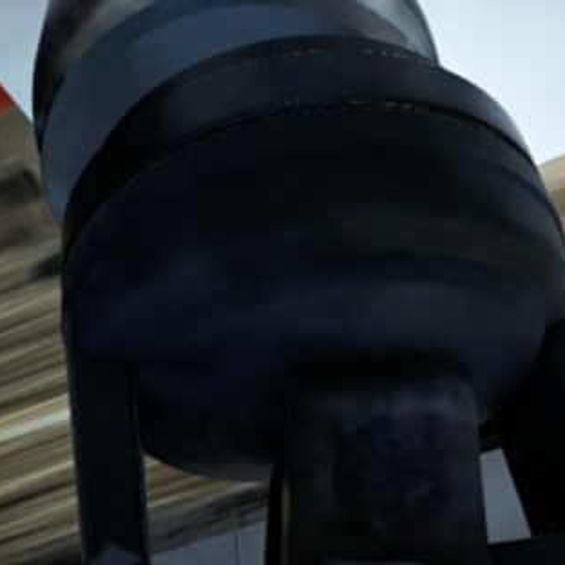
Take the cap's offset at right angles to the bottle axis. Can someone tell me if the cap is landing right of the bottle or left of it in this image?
It's landing right of it.

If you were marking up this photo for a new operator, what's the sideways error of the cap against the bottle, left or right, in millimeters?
Right, 6.9 mm

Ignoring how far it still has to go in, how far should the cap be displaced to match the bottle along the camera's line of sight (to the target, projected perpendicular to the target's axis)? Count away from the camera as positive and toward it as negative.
+5.4 mm

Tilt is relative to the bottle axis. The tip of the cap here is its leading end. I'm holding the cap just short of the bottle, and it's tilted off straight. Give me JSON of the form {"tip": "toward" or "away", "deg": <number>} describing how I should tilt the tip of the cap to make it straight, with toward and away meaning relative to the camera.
{"tip": "away", "deg": 10}

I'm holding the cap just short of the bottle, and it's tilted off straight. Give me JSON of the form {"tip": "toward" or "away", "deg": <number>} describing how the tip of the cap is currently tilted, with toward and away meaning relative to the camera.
{"tip": "toward", "deg": 10}

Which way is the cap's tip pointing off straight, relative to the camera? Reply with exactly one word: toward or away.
toward
